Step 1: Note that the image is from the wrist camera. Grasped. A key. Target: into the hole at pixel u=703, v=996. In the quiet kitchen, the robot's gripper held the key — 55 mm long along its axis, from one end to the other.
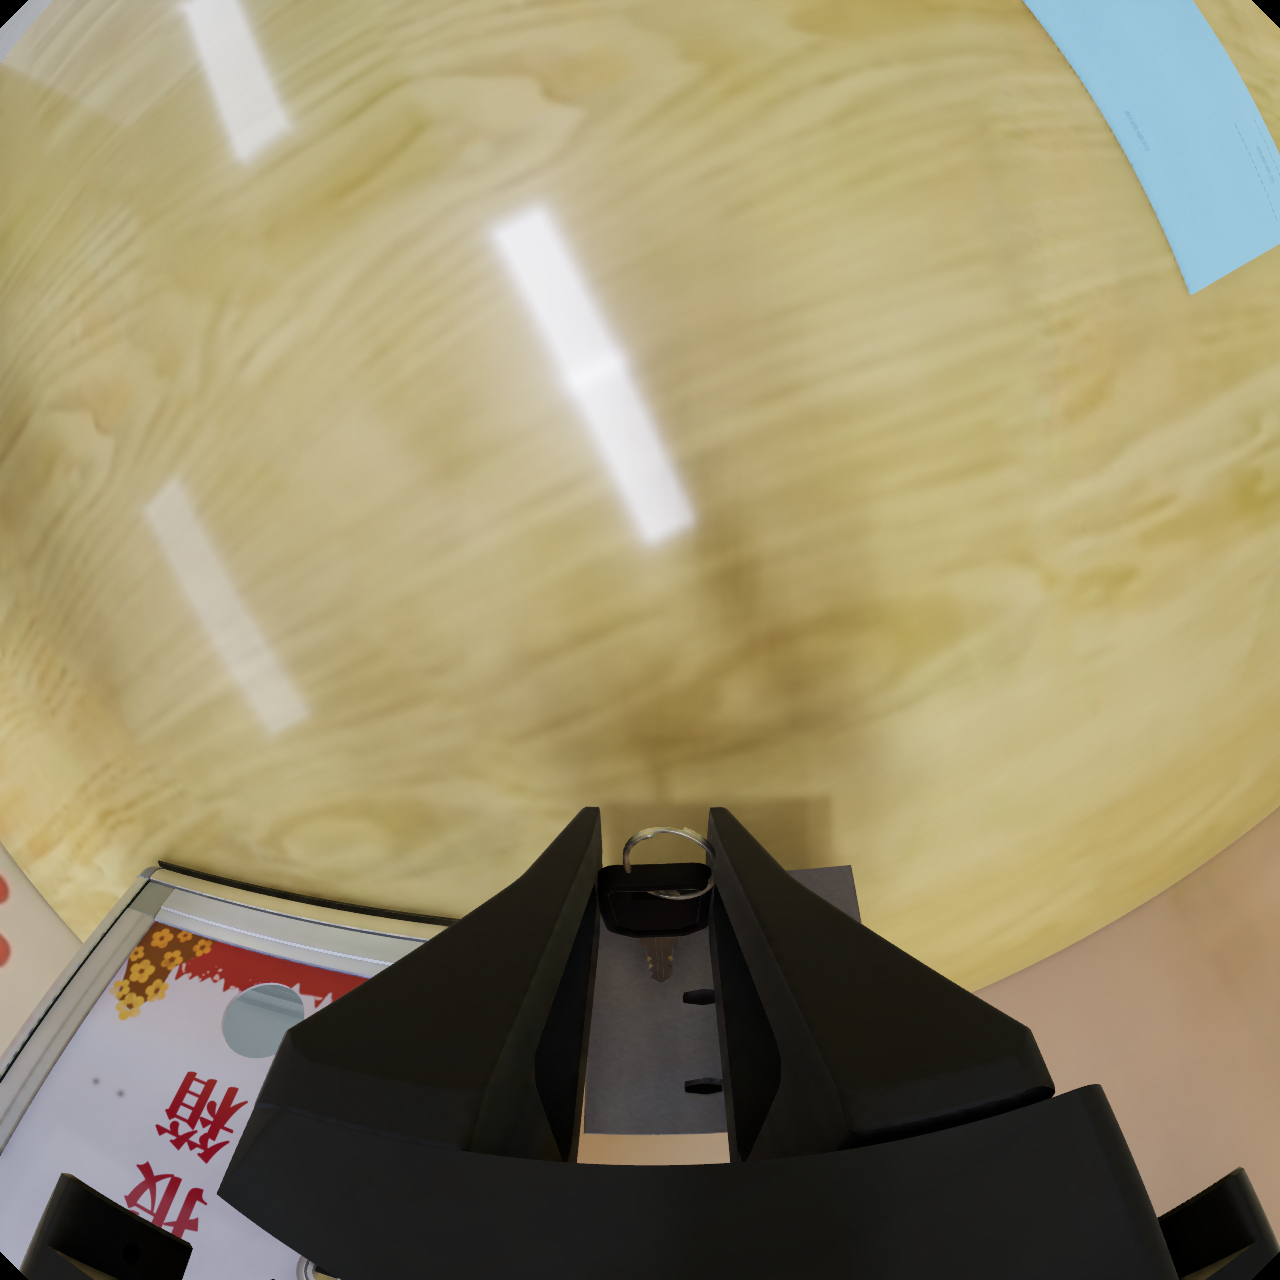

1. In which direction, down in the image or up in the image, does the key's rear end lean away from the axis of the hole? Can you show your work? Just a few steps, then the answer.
Leading end at [661, 980]
50 mm back along its center line: [652, 852]
If it were straight, that would be at [655, 906]
The difference has a component of 56.5 px up in the image
At about 5.51 px/mm, that's 56.5 / 5.51 = 10.3 mm
Its rear end leans asin(10.3 / 50) = 12° that way, so its leading end points down in the image
Answer: up
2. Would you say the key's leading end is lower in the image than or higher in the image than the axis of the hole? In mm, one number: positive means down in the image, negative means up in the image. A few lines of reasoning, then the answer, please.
Leading end at [661, 980], hole at [703, 996]
Gap along the axis ≈ 7.1 mm
Pushed straight in, it lands at [662, 986]
Its miss has a component of 11.7 px up in the image
Scale that way ≈ 3.88 px/mm
Offset = 11.7 / 3.88 = 3.0 mm
Answer: -3.0
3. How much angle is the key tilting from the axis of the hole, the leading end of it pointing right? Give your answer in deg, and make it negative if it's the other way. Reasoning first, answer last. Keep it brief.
Leading end at [661, 980]
50 mm back along its center line: [652, 852]
If it were straight, that would be at [655, 906]
The difference has a component of 2.7 px left
At about 6.16 px/mm, that's 2.7 / 6.16 = 0.4 mm
Its rear end leans asin(0.4 / 50) = 0° that way
Answer: 0
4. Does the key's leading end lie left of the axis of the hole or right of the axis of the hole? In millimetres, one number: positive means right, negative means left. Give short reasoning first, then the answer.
Leading end at [661, 980], hole at [703, 996]
Gap along the axis ≈ 7.1 mm
Pushed straight in, it lands at [662, 986]
Its miss has a component of 41.5 px left
Scale that way ≈ 4.2 px/mm
Offset = 41.5 / 4.2 = 9.9 mm
Answer: -9.9
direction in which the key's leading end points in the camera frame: [0.06, 0.84, 0.54]
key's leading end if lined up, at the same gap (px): [705, 990]
